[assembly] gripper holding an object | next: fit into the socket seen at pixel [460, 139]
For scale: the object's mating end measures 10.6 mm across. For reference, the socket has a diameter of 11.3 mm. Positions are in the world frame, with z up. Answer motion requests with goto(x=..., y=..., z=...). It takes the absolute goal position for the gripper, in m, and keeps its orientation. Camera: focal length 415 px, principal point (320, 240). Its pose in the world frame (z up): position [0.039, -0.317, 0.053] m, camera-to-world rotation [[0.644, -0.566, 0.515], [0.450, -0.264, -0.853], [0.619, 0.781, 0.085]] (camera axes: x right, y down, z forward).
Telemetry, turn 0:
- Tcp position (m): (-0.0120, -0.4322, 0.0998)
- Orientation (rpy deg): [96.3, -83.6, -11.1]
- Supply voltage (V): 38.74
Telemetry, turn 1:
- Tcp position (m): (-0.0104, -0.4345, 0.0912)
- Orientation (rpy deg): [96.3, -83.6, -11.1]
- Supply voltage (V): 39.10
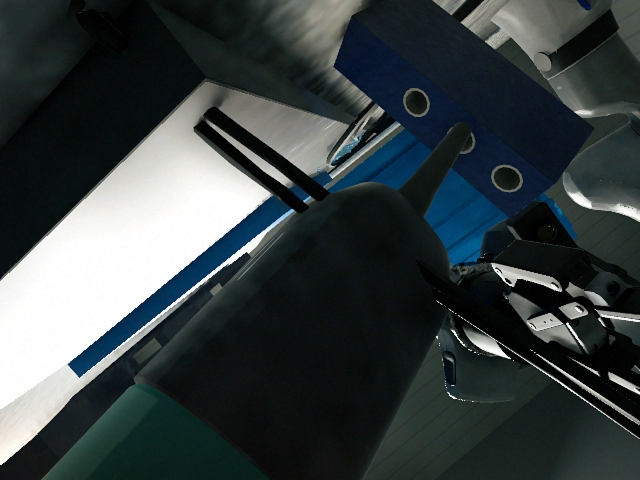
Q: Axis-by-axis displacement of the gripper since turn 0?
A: (0.0016, -0.0023, -0.0086)
